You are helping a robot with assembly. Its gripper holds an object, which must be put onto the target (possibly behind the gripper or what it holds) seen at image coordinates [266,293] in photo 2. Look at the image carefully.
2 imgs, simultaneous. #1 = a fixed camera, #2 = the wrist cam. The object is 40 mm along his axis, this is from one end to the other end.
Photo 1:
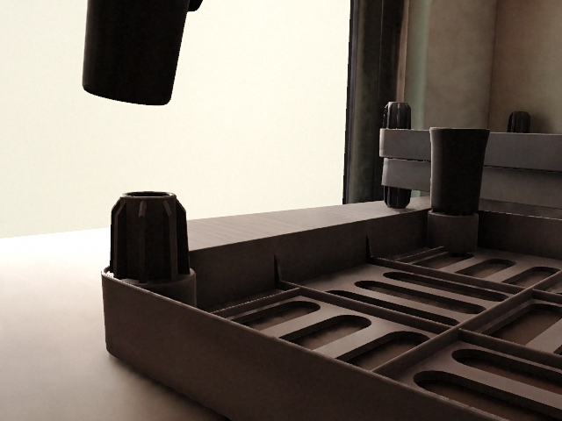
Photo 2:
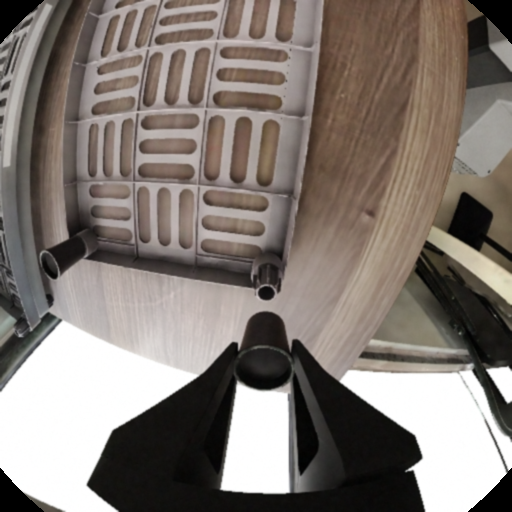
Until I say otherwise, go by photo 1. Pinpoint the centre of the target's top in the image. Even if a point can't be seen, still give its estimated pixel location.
[149, 194]
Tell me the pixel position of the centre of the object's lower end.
[126, 97]
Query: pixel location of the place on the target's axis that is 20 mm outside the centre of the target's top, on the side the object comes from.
[148, 116]
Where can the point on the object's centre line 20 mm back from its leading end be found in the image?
[136, 18]
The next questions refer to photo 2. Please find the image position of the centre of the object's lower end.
[265, 327]
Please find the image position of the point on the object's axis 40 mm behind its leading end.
[263, 370]
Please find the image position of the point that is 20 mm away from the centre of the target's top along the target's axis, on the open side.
[265, 311]
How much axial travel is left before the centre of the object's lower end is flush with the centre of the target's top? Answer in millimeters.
25 mm
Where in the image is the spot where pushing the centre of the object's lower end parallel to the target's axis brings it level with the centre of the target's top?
[266, 302]
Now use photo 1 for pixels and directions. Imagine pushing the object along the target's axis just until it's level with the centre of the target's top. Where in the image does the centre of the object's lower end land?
[128, 191]
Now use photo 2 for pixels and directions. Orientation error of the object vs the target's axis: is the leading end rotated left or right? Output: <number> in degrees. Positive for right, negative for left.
0
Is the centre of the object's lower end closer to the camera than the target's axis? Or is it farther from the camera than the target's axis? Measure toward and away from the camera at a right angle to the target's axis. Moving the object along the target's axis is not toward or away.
Farther
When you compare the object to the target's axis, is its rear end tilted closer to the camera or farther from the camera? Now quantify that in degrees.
Closer, 13°
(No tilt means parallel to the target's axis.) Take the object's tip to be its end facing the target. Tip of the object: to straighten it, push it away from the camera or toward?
Toward
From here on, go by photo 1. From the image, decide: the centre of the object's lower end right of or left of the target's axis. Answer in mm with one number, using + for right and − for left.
-5
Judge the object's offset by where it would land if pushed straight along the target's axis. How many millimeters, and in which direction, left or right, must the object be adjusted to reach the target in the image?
5 mm, right
